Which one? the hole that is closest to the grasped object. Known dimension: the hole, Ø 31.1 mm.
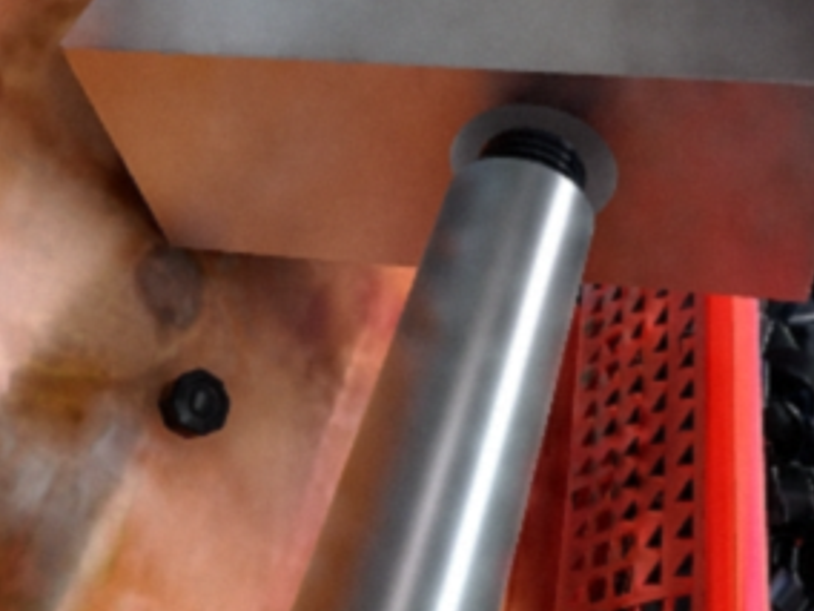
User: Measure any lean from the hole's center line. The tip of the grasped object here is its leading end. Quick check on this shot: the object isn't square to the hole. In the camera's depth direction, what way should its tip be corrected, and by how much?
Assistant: Away from the camera, 3.9°
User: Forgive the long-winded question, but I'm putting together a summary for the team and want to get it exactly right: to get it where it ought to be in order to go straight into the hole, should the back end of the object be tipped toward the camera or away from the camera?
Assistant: Toward
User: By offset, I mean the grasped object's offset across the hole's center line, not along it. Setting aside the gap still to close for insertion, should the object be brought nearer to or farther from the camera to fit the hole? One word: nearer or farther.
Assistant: farther
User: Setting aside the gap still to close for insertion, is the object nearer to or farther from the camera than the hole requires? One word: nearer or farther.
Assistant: nearer
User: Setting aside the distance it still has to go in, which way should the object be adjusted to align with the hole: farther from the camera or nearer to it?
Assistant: Farther
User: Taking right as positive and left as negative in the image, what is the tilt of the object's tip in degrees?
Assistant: 3.5°
